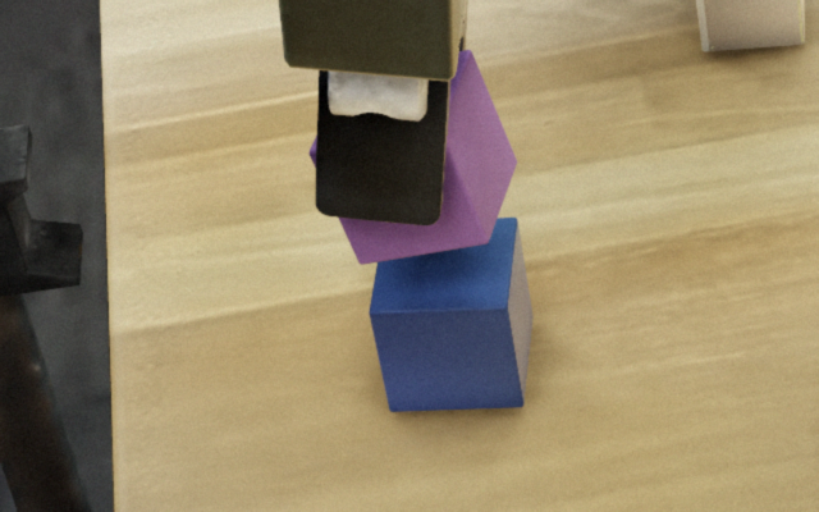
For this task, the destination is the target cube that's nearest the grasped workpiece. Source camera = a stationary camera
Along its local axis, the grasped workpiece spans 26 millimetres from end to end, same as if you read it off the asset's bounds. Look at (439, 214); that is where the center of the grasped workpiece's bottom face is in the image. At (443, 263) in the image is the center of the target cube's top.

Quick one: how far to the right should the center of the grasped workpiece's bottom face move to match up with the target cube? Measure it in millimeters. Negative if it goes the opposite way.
-0.9
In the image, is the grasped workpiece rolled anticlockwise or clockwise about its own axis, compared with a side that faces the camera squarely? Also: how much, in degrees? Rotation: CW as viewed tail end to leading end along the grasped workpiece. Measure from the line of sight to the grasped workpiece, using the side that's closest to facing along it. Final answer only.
clockwise, 26°
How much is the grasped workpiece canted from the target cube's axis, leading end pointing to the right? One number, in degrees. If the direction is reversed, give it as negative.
11
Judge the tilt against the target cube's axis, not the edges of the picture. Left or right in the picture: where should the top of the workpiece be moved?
Right
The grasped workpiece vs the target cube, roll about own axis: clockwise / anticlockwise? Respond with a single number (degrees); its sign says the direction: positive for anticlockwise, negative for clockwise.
-7
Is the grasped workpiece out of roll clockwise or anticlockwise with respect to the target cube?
clockwise
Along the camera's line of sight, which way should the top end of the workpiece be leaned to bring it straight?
Toward the camera
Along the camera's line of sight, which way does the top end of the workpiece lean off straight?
Away from the camera
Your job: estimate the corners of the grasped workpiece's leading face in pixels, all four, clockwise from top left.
(393, 184), (519, 162), (489, 245), (359, 266)
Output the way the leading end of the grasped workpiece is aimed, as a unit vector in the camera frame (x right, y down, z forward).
[0.35, 0.79, 0.51]
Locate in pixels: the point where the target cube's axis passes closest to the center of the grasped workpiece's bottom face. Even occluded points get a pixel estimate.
(435, 215)
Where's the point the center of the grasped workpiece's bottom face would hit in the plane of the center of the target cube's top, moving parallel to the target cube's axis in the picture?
(448, 262)
